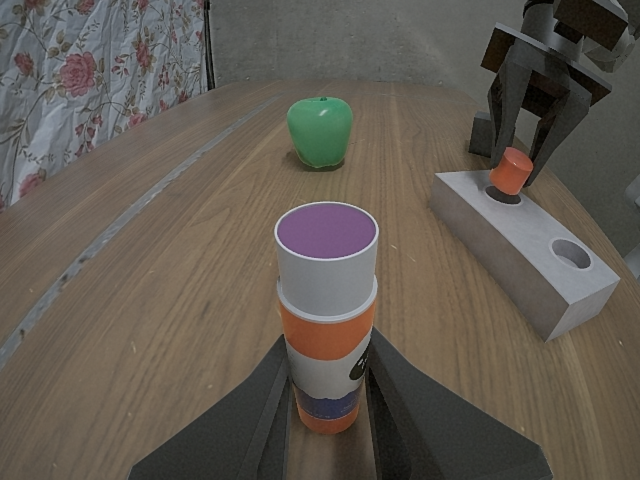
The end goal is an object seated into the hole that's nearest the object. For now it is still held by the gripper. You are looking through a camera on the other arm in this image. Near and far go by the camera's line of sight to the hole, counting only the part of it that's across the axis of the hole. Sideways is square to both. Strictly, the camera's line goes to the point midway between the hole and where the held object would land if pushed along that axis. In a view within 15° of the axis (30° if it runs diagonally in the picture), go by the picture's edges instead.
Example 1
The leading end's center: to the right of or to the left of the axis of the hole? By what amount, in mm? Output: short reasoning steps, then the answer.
Leading end at [504, 182], hole at [503, 194]
Gap along the axis ≈ 10.0 mm
Pushed straight in, it lands at [501, 194]
Its miss has a component of 2.3 px to the left
Scale that way ≈ 1.23 px/mm
Offset = 2.3 / 1.23 = 1.9 mm
=> 1.9 mm left
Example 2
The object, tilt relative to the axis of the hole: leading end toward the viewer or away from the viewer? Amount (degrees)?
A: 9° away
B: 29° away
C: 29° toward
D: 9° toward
A
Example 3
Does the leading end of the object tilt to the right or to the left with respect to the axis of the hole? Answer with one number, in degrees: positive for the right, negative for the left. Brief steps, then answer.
Leading end at [504, 182]
20 mm back along its center line: [515, 163]
If it were straight, that would be at [510, 158]
The difference has a component of 6.6 px to the right
At about 1.3 px/mm, that's 6.6 / 1.3 = 5.1 mm
Its rear end leans asin(5.1 / 20) = 15° that way, so its leading end points to the left
=> -15
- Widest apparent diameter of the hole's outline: 37 px
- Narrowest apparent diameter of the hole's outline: 15 px
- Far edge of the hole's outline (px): [505, 187]
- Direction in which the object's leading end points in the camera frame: [-0.10, 0.61, 0.78]
